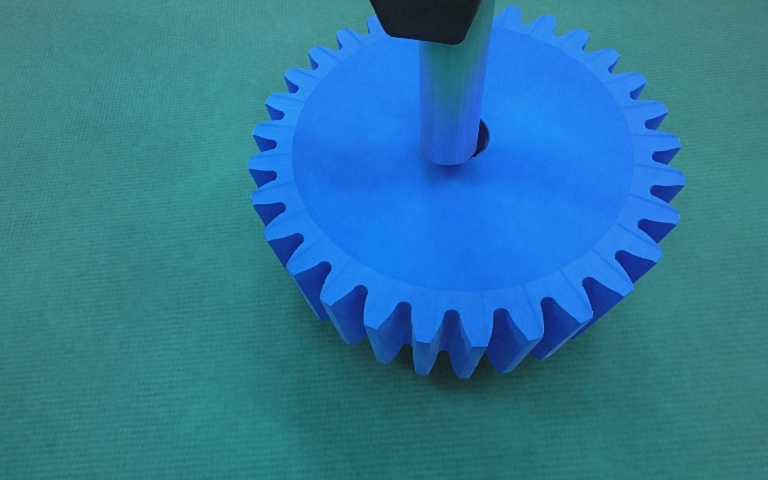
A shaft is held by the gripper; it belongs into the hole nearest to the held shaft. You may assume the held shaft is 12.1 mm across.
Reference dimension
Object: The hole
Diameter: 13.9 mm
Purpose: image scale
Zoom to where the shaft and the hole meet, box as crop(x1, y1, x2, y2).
crop(320, 10, 560, 250)
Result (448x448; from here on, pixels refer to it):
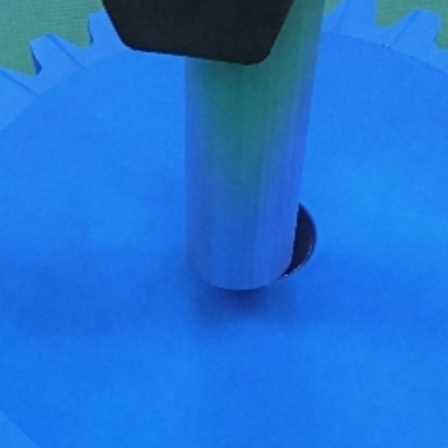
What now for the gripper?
Swing the shaft's rear end 8 deg to the near side, pivoting on its bottom. Move the shaft 1.7 mm right and 7.0 mm to the far side. Then guide it straight in.
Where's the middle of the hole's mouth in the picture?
[255, 233]
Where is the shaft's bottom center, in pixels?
[238, 255]
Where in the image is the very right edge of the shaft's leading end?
[291, 257]
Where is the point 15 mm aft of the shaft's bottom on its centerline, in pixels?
[244, 143]
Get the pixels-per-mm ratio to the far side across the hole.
6.3
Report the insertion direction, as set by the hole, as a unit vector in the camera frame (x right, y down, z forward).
[0.07, 0.46, 0.89]
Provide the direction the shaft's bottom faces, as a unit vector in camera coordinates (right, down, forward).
[0.07, 0.58, 0.81]
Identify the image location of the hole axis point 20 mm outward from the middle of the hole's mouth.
[270, 101]
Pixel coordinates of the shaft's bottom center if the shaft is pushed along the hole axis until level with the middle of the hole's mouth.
[236, 277]
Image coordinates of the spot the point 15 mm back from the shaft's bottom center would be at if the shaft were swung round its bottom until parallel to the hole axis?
[247, 157]
